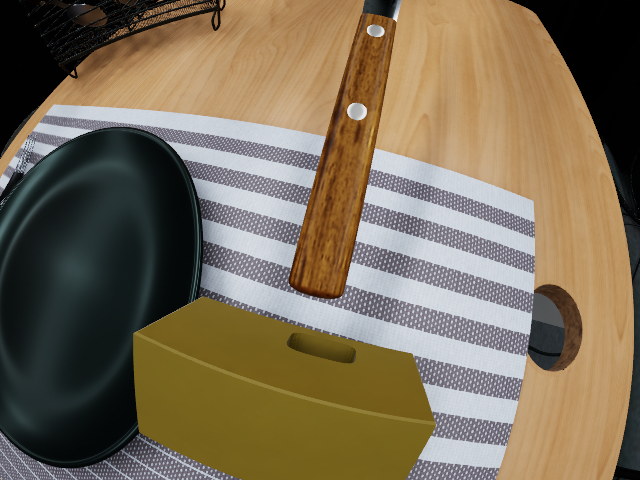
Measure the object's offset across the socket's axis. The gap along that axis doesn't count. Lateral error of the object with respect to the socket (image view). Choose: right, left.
Left
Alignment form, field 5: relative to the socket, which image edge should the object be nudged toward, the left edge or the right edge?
Right edge
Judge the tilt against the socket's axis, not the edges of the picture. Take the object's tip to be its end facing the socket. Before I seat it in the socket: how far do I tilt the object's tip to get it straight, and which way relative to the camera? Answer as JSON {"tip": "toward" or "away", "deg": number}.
{"tip": "away", "deg": 6.8}
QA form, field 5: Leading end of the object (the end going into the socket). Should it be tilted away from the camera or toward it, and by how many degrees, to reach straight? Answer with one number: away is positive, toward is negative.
6.8°
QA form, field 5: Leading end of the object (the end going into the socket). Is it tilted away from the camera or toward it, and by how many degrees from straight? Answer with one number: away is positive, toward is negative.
-6.8°
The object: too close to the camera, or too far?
Too far
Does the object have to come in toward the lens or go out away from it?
in
